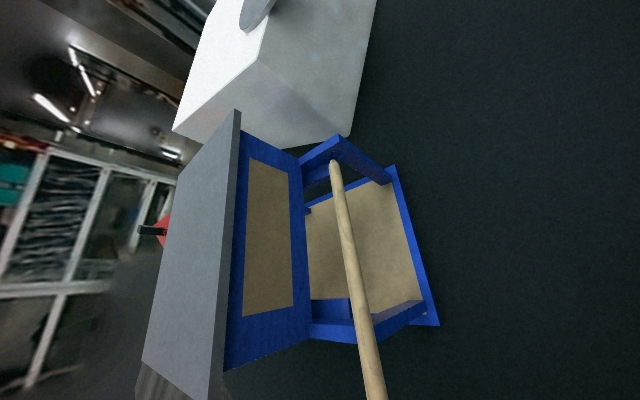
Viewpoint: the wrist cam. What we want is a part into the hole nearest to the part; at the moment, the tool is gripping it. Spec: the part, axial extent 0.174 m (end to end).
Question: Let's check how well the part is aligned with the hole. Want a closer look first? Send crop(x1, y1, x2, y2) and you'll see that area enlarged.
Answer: crop(260, 110, 360, 210)
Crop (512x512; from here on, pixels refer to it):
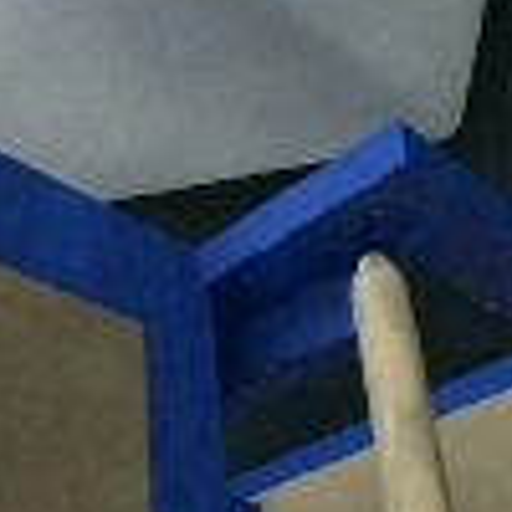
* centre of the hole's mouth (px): [393, 227]
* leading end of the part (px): [373, 259]
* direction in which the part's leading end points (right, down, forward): [-0.10, -0.83, 0.55]
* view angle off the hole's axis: 56 degrees
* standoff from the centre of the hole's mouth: 3.2 mm
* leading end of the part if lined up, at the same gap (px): [396, 245]
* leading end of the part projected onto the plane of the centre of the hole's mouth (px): [370, 242]
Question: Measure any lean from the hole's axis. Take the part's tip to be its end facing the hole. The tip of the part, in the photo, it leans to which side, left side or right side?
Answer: left
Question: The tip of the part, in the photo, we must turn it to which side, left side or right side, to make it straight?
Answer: right
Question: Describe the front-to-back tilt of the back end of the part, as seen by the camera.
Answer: Leaning toward the camera
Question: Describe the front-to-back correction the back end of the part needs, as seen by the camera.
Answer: Leaning away from the camera
